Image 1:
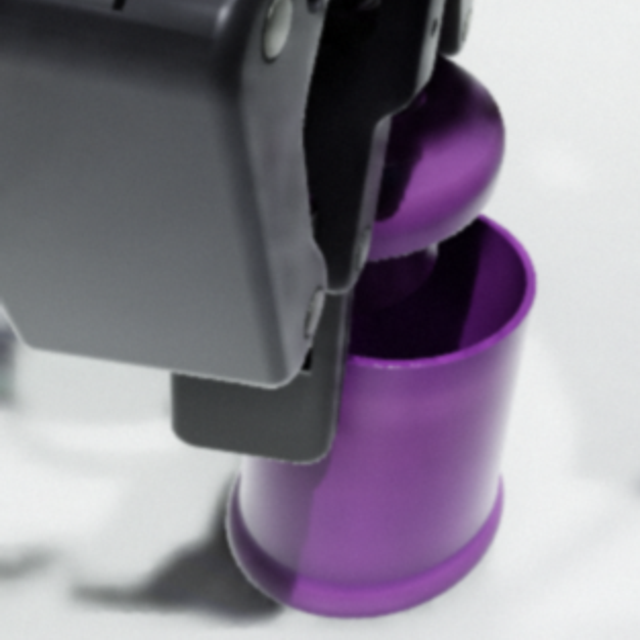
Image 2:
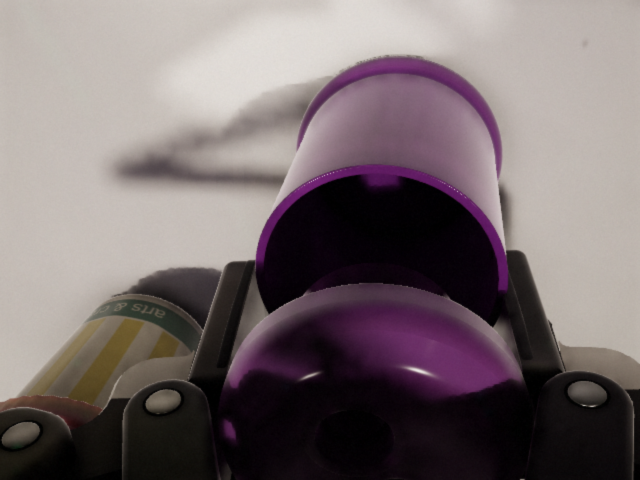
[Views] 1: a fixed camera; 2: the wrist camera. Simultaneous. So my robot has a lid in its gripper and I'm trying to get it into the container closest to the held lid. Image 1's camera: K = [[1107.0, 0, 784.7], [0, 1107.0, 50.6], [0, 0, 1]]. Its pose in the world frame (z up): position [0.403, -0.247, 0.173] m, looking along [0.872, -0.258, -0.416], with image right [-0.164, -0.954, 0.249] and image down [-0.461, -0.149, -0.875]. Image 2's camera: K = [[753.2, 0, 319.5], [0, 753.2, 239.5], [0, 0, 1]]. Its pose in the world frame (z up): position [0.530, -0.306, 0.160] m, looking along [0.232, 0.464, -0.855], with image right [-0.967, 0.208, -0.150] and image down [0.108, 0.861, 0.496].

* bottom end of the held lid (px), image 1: [341, 250]
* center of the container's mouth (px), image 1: [401, 272]
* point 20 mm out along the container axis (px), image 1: [415, 168]
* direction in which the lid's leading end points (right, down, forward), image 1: [-0.23, 0.84, 0.48]
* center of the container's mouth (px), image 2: [378, 280]
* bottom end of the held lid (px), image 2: [375, 332]
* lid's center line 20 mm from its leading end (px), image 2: [373, 415]
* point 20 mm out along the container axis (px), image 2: [367, 355]
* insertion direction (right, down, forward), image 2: [0.15, -0.50, 0.85]
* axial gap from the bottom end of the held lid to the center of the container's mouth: 1.4 mm
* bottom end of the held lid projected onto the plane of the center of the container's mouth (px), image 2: [376, 327]
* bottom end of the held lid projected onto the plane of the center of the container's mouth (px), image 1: [340, 257]
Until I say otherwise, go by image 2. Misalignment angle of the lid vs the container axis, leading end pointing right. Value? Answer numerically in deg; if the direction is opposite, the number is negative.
-4
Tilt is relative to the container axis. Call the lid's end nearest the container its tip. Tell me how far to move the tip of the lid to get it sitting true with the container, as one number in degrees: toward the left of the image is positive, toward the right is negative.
-4°
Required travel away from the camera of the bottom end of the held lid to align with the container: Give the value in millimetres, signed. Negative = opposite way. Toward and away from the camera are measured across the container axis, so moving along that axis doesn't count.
-9.8
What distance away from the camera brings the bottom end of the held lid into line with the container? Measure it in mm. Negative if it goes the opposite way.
-9.8
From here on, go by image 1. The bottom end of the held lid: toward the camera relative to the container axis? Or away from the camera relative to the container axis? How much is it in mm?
away, 2.9 mm
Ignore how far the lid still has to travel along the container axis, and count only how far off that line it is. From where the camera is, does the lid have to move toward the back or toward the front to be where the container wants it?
front
